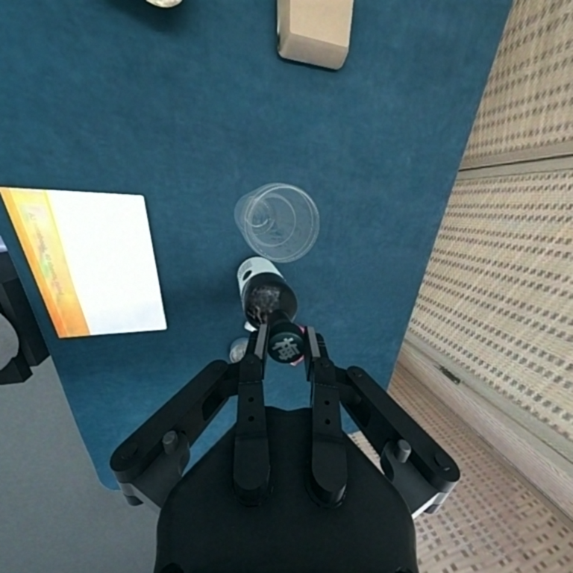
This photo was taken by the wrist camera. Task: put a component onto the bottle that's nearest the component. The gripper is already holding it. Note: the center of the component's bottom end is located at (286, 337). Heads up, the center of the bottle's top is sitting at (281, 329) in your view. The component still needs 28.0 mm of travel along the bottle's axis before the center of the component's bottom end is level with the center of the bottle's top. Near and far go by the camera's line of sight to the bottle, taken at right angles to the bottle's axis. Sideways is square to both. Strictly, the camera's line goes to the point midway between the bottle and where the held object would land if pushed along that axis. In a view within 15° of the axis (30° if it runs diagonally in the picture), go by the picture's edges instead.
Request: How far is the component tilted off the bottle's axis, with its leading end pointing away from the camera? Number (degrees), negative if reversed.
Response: +6
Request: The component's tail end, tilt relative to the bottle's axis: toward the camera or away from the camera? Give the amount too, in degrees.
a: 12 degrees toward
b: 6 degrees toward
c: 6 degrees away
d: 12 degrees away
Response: b
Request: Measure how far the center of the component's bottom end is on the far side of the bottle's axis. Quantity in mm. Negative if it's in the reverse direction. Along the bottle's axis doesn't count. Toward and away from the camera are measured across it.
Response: -11.5
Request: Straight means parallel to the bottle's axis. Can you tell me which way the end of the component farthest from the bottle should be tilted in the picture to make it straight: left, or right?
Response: Right
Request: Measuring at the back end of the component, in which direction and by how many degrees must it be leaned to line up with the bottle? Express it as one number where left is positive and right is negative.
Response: -14°
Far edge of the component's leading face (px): (291, 351)
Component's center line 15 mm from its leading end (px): (286, 349)
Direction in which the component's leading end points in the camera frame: [-0.01, -0.36, 0.93]
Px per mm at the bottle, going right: 1.0
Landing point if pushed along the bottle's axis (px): (278, 320)
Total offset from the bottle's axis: 11.5 mm
